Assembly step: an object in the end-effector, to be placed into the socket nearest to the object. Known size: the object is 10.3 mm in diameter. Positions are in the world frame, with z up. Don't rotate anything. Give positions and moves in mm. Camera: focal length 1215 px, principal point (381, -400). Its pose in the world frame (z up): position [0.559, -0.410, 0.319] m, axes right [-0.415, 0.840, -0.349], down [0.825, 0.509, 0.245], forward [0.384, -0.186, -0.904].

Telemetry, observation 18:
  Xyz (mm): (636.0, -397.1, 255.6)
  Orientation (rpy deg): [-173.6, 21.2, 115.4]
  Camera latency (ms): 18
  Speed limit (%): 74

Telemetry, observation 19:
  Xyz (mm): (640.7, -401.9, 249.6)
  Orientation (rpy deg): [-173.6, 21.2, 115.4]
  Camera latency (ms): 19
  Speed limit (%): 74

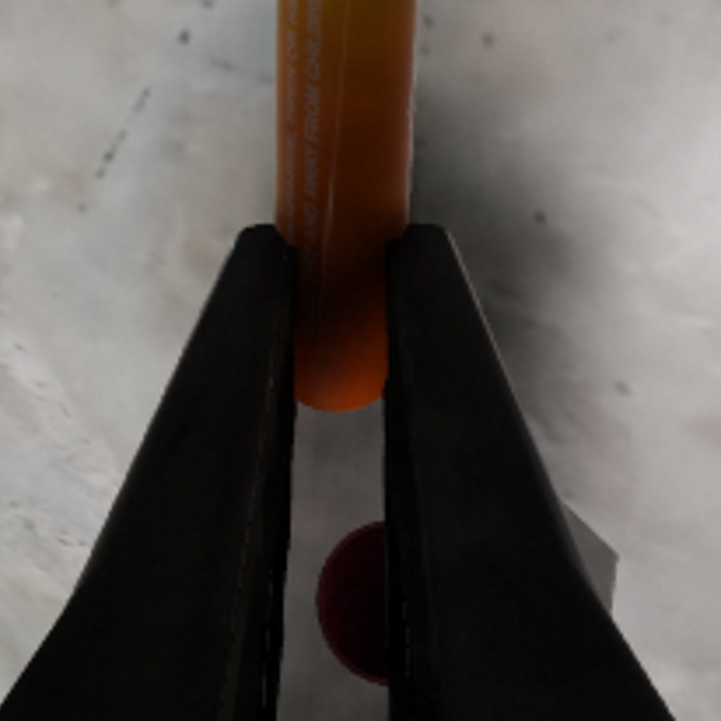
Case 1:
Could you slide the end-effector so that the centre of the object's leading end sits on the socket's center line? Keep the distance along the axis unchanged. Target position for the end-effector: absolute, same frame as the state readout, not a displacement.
(638.2, -396.3, 250.9)

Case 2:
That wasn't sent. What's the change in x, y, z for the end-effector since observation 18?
(4.7, -4.8, -6.0)

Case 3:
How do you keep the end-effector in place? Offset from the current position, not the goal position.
(0.0, 0.0, 0.0)
